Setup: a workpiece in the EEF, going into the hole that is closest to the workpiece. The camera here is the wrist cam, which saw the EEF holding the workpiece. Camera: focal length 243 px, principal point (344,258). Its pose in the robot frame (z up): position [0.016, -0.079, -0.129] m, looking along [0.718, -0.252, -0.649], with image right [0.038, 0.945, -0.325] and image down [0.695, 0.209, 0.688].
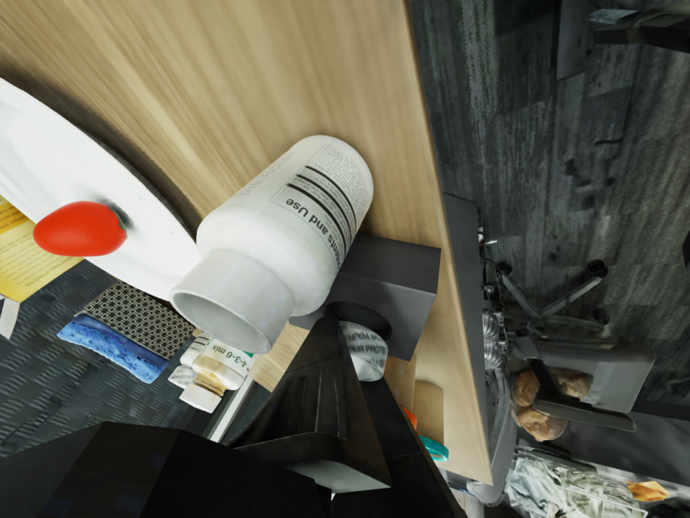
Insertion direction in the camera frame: [0.33, -0.69, 0.65]
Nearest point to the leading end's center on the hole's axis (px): (351,339)
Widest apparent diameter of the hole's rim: 73 px
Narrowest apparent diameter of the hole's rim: 35 px
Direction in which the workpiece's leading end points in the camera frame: [0.29, -0.70, 0.65]
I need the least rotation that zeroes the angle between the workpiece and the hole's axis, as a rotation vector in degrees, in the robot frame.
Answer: [2, 0, 0]
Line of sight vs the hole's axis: 62 degrees
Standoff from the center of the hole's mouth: 10.3 mm
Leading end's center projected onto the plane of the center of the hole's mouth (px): (359,322)
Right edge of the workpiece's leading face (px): (386,349)
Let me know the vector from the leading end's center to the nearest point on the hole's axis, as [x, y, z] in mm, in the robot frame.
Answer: [2.3, -1.6, 0.0]
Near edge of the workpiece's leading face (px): (359,322)
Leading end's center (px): (353,337)
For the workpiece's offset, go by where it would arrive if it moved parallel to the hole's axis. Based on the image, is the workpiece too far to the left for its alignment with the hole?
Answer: No
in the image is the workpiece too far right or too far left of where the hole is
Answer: too far right
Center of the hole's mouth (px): (356,323)
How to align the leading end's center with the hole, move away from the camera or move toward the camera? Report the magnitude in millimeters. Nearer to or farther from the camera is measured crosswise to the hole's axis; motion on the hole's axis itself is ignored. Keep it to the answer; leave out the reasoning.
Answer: Away, 2.5 mm
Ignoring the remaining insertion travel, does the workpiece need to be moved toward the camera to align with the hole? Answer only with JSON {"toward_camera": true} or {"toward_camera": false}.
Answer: {"toward_camera": false}
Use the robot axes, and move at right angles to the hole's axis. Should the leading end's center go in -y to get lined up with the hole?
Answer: Yes
